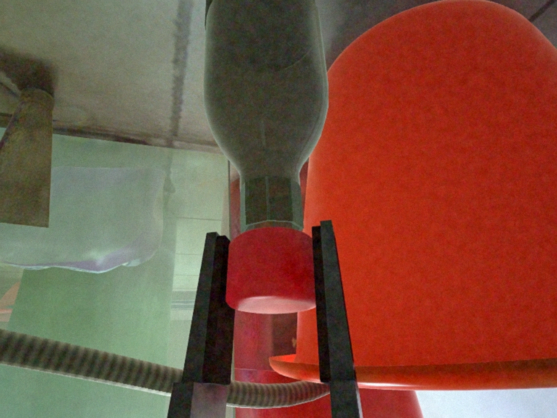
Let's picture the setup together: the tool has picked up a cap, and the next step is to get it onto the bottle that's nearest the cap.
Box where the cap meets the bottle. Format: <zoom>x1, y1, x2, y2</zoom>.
<zoom>170, 160, 350, 340</zoom>
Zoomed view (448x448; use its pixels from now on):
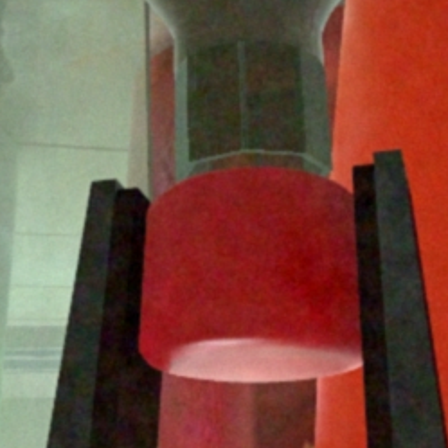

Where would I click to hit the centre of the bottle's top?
[253, 175]

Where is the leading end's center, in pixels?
[257, 204]

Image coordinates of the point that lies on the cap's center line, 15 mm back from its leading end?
[257, 307]

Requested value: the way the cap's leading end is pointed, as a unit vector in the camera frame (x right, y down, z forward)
[-0.01, -0.89, 0.45]

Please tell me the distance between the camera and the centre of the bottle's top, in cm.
14.0 cm

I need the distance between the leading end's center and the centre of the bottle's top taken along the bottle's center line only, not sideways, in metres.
0.009

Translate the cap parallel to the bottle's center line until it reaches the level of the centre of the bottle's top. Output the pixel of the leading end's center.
[254, 144]

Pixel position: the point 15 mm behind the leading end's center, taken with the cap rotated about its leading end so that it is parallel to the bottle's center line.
[261, 309]

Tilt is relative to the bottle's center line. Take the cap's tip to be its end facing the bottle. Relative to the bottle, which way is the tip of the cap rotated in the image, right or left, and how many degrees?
Right, 2 degrees

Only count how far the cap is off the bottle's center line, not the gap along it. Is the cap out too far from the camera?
No

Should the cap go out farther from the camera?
Yes

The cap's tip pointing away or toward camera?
away
